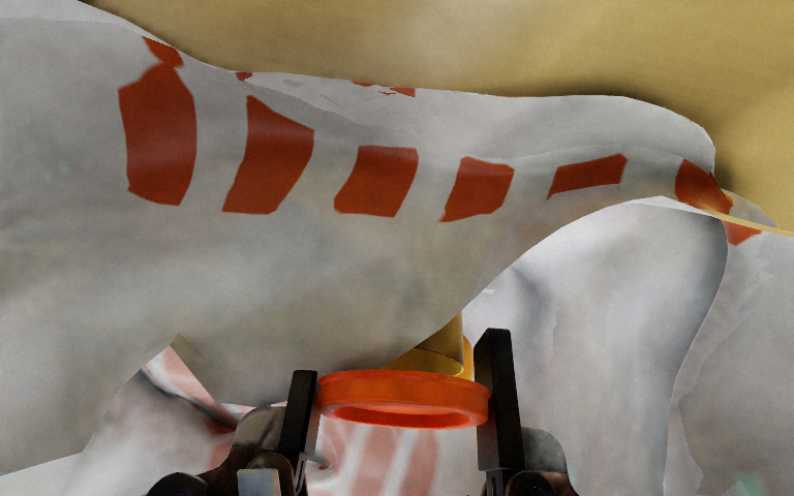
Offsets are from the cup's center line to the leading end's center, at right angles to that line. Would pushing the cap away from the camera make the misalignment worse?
No
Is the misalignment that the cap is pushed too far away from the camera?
No
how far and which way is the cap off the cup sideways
2 mm right
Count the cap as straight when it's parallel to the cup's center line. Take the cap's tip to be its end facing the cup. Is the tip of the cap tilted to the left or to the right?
The tip is tilted to the left.
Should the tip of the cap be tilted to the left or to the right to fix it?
The tip should be tilted to the right.
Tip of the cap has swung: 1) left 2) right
1
